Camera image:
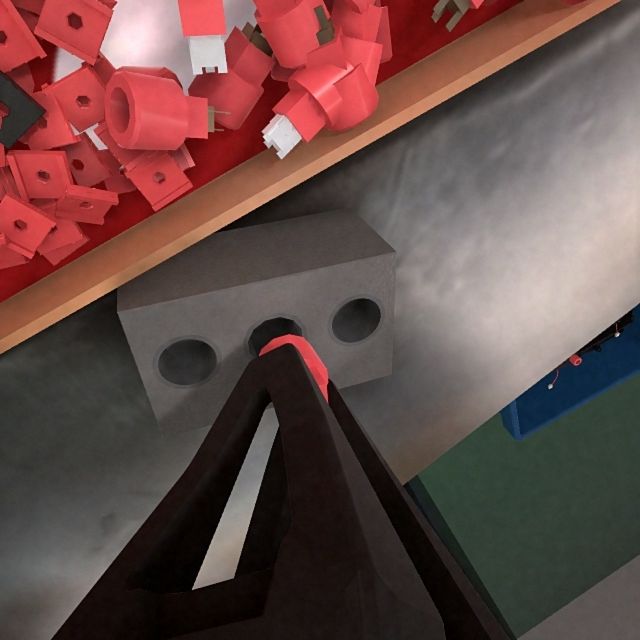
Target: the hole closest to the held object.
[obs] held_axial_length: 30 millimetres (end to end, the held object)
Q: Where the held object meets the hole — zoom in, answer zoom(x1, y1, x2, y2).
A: zoom(210, 260, 340, 390)
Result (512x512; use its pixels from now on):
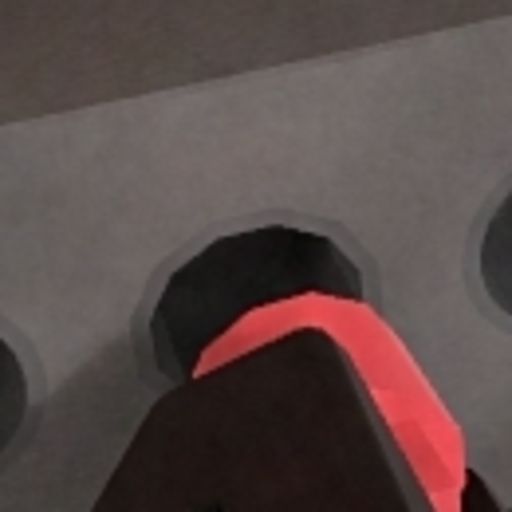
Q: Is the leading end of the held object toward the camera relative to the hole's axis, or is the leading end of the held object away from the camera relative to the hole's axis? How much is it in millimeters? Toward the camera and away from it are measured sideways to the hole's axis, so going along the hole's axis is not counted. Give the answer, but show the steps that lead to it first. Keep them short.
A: Leading end at [291, 387], hole at [259, 319]
Gap along the axis ≈ 14.1 mm
Pushed straight in, it lands at [245, 283]
Its miss has a component of 38.9 px toward the camera
Scale that way ≈ 9.75 px/mm
Offset = 38.9 / 9.75 = 4.0 mm
Answer: Toward, 4.0 mm
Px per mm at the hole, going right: 12.3
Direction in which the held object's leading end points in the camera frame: [-0.38, -0.48, 0.79]
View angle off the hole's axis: 38 degrees
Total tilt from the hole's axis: 5 degrees
